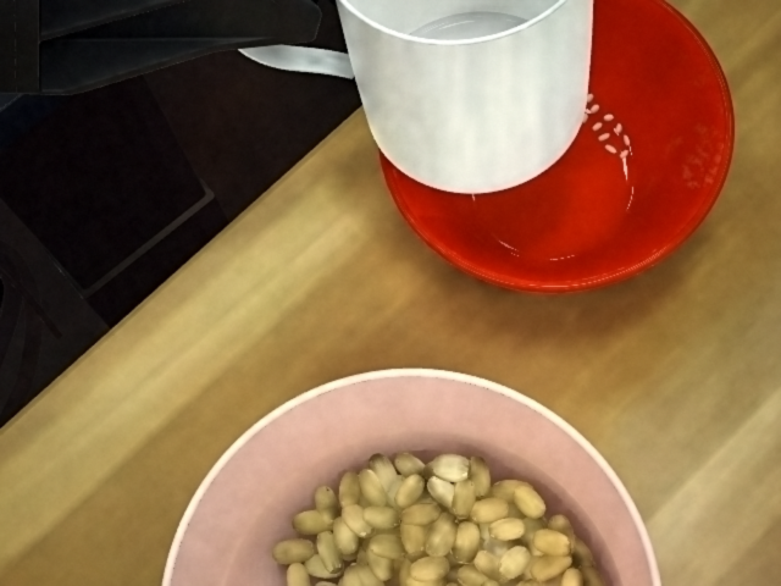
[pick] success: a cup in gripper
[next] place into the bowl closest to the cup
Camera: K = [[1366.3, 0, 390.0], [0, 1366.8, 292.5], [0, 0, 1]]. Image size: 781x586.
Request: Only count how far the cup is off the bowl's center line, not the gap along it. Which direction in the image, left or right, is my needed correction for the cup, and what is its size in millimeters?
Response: Right, 23.0 mm

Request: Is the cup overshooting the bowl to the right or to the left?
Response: left

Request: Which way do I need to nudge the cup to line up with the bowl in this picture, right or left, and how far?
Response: Right, 23.0 mm

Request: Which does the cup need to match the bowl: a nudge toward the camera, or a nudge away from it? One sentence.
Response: It needs a nudge toward the camera.

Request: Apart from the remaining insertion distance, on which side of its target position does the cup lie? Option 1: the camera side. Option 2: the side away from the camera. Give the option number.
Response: 2

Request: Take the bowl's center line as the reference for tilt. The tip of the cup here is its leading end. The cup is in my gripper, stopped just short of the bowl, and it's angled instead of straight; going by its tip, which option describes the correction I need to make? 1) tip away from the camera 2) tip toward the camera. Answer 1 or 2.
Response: 1

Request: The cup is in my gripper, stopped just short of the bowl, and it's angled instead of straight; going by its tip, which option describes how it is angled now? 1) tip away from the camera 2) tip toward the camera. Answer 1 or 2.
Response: 2

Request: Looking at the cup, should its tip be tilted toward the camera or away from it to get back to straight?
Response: away
